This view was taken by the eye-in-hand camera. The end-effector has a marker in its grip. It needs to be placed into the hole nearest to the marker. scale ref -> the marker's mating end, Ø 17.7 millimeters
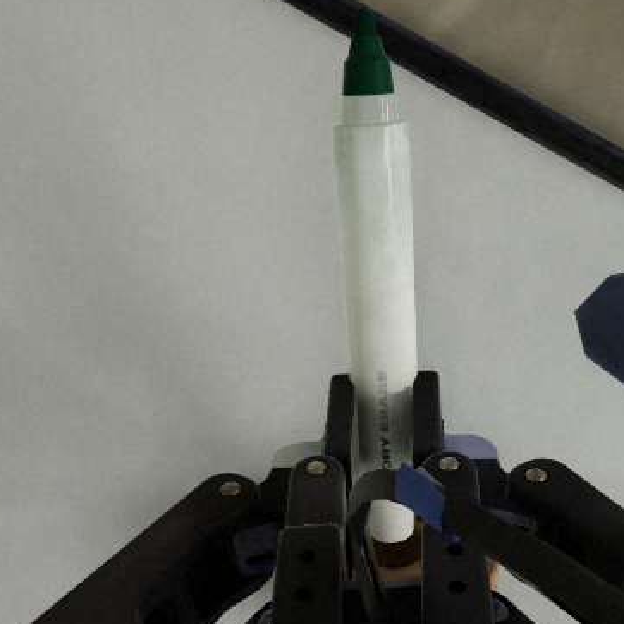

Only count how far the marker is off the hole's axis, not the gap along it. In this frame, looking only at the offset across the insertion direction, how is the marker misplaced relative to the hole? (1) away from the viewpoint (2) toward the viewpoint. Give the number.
1
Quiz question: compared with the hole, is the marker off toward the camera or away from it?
Away from it
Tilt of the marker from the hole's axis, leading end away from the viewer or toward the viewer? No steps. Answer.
toward
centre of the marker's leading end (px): [391, 531]
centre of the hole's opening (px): [393, 544]
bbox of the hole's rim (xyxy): [359, 522, 427, 568]
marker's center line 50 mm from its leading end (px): [383, 376]
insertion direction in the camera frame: [0.05, 0.82, 0.56]
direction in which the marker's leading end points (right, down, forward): [0.05, 0.88, 0.47]
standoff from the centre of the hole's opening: 2.2 mm
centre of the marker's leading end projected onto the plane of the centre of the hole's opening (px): [391, 537]
